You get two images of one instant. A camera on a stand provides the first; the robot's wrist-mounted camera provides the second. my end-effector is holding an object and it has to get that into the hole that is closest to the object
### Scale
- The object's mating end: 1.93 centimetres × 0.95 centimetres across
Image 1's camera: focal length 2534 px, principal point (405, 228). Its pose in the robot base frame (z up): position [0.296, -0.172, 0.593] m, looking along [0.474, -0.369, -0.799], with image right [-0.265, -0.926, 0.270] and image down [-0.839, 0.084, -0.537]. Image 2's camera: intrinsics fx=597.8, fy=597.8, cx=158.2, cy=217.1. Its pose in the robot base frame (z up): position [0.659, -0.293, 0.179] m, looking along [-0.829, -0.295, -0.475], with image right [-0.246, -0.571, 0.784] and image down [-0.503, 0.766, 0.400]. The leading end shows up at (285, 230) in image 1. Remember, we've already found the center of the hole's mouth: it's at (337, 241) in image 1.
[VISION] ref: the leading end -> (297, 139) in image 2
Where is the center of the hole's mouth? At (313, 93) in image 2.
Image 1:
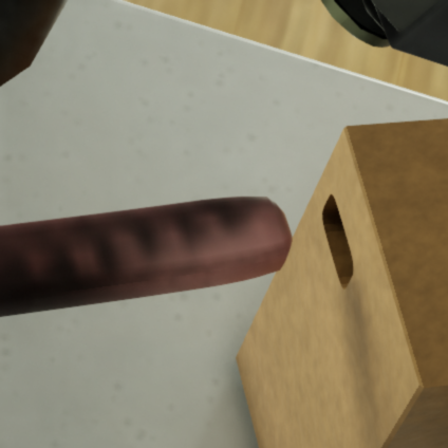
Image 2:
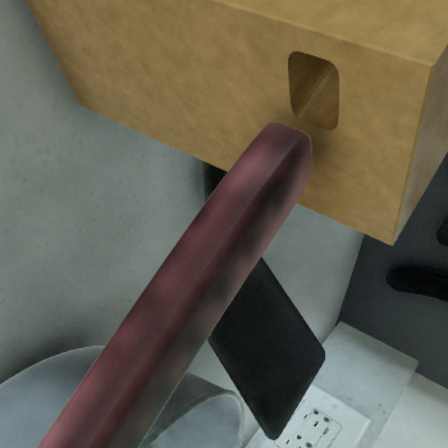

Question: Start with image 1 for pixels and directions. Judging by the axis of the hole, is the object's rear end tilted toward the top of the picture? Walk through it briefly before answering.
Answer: Leading end at (285, 230)
50 mm back along its center line: (66, 267)
If it were straight, that would be at (63, 250)
The difference has a component of 18.0 px toward the bottom of the picture
At about 4.71 px/mm, that's 18.0 / 4.71 = 3.8 mm
Its rear end leans asin(3.8 / 50) = 4° that way, so its leading end points toward the top of the picture
Final answer: no
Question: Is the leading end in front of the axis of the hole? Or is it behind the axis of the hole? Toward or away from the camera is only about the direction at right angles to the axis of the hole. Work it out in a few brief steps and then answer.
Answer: Image 1: leading end at (285, 230), hole at (337, 241)
Image 2: leading end at (297, 139), hole at (313, 93)
Let g be the gap along the axis, d the offset away from image 1's camera, and s the offset downward in image 1
s ≈ -3.6 mm
In image 1 it looks 11.2 mm out along the axis: 0.94 g + 0.34 d = 11.2
In image 2 it looks 2.6 mm across the axis (right is positive): -0.99 d - 0.11 s = 2.6
Solving: g = 12.7 mm, d = -2.2 mm
Final answer: in front
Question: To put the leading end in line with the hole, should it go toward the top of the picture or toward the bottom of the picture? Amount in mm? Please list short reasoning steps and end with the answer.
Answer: Leading end at (285, 230), hole at (337, 241)
Gap along the axis ≈ 12.7 mm
Pushed straight in, it lands at (339, 225)
Its miss has a component of 16.1 px toward the top of the picture
Scale that way ≈ 4.5 px/mm
Offset = 16.1 / 4.5 = 3.6 mm
Final answer: 3.6 mm down
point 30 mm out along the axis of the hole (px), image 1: (209, 253)
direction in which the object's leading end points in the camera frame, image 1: [0.91, -0.16, 0.38]
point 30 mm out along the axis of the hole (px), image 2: (233, 207)
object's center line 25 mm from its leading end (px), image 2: (224, 246)
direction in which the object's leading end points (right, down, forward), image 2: [0.58, -0.79, 0.22]
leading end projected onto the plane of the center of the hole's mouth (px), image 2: (330, 92)
